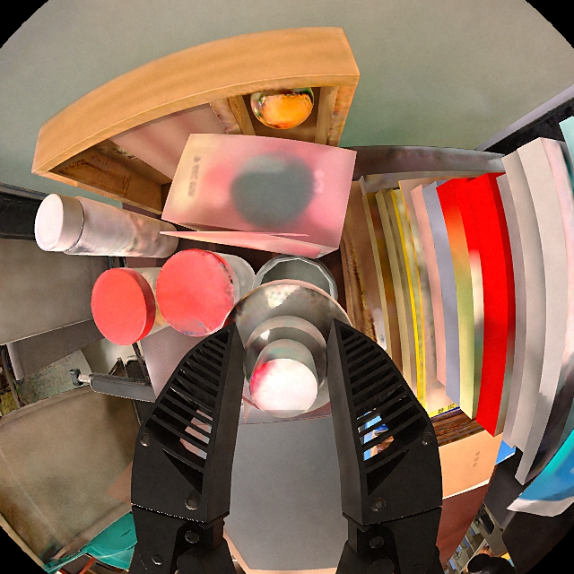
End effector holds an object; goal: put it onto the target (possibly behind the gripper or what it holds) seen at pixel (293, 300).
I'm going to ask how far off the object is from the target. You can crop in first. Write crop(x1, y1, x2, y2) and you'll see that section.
crop(190, 210, 390, 410)
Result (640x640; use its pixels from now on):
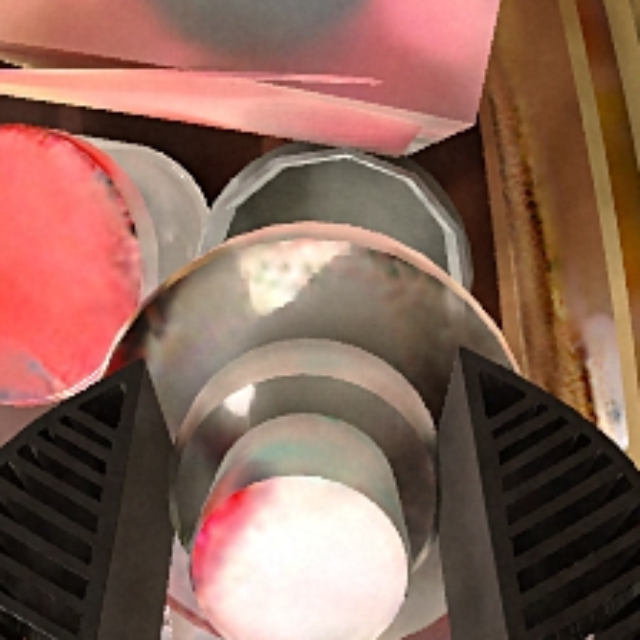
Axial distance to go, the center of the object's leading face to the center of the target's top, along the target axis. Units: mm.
Hard to tell from nearly end-on: probably 24 to 41 mm. A look from the side would help.
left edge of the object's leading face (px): (119, 414)
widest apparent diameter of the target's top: 278 px
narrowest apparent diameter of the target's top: 273 px
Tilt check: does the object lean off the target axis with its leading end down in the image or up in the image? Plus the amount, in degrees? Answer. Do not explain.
down, 1 degree
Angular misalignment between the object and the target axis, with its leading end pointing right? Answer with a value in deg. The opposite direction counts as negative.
-1
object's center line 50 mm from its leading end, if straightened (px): (289, 562)
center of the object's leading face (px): (312, 419)
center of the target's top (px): (331, 288)
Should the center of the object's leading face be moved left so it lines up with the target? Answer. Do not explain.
no
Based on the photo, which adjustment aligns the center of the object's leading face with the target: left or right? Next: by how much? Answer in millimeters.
right, 2.1 mm
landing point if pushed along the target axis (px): (320, 369)
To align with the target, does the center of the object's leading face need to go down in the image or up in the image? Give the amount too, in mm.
up, 16.0 mm
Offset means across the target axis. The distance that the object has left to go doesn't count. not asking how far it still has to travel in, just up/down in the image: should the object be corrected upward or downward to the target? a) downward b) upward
b
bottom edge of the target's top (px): (330, 424)
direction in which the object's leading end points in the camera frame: [0.03, -0.06, 1.00]
